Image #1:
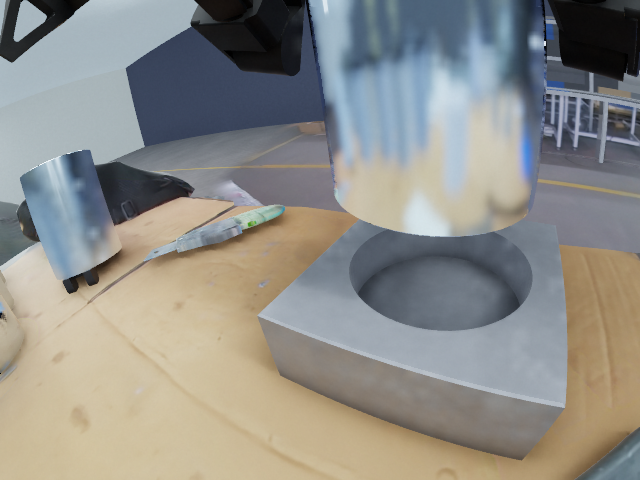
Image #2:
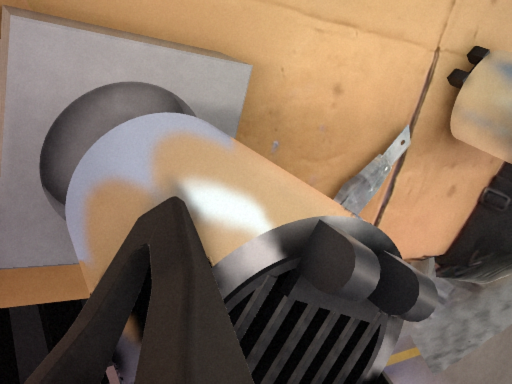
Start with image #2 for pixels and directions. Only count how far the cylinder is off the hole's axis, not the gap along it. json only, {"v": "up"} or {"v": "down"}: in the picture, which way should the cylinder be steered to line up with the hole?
{"v": "up"}
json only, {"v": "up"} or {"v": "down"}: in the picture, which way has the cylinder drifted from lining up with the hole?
{"v": "down"}
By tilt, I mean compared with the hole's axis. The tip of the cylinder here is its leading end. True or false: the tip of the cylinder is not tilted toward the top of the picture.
True
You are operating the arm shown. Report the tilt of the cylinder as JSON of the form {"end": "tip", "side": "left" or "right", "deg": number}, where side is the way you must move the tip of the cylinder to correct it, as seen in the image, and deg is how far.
{"end": "tip", "side": "left", "deg": 2}
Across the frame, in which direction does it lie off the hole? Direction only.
right
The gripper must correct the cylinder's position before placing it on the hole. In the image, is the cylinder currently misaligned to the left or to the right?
To the right
